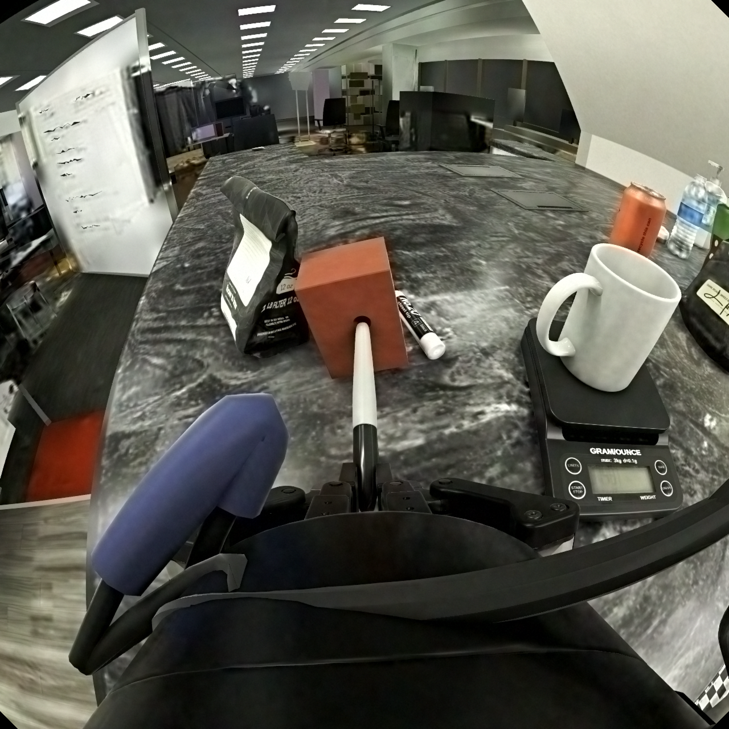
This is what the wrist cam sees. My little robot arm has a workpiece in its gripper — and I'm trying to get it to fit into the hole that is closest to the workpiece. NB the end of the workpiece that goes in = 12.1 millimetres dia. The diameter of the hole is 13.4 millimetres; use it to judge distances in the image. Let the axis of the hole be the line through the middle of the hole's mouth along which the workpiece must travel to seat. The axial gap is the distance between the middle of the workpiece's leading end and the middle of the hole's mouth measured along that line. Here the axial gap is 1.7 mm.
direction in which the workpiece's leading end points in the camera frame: [-0.02, -0.75, 0.66]
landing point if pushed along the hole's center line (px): [362, 323]
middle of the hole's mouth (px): [362, 323]
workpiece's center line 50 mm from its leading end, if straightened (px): [364, 374]
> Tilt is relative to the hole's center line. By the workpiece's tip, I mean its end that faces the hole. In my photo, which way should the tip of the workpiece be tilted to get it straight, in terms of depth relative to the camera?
Away from the camera
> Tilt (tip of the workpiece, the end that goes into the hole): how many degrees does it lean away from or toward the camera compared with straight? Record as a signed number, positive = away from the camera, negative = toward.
-4°
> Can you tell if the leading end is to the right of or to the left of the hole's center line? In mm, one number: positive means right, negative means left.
0.2
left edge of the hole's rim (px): [352, 323]
